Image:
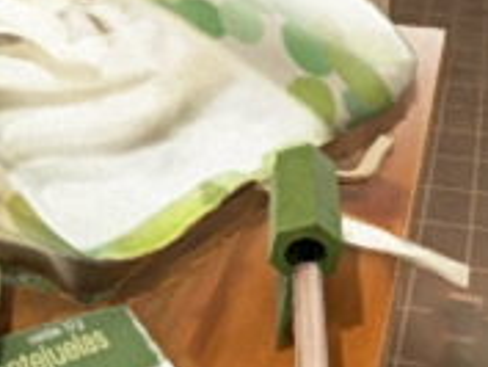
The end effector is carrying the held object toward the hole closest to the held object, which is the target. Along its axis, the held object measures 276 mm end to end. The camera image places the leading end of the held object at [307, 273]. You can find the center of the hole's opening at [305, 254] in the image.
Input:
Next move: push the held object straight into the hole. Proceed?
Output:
Not yet. Tilt the held object's rear end 6.4 deg away from the camera, pivoting on its leading end. Shift the held object 3 mm toward the camera. Then guide it straight in.
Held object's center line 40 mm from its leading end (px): [309, 349]
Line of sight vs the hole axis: 37.7 deg
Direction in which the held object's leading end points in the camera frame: [-0.02, -0.59, 0.81]
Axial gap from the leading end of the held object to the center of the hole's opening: 6 mm
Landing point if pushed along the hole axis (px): [306, 261]
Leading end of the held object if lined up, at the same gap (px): [306, 266]
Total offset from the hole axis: 3 mm
